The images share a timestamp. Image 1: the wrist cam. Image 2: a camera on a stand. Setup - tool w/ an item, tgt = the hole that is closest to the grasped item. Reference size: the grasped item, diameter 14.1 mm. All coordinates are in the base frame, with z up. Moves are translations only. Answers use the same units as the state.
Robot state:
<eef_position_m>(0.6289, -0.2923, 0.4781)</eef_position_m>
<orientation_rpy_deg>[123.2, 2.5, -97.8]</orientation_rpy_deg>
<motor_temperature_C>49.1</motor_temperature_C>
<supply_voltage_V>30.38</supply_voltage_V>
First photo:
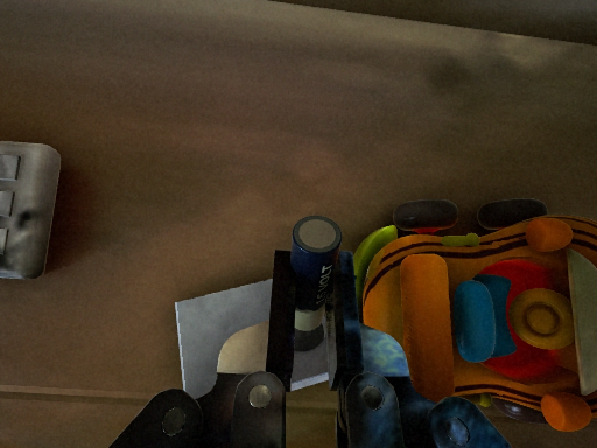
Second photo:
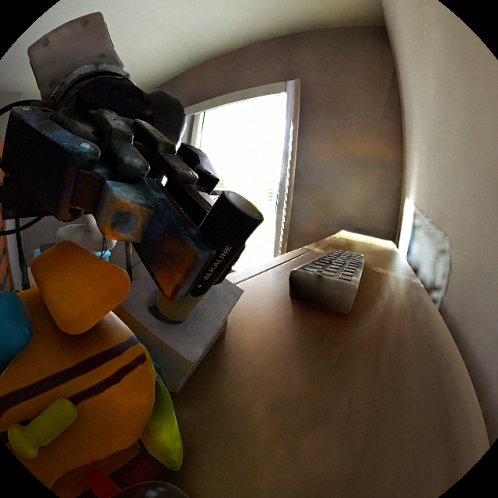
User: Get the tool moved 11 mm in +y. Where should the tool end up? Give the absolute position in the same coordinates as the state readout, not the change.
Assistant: (0.6289, -0.2813, 0.4781)
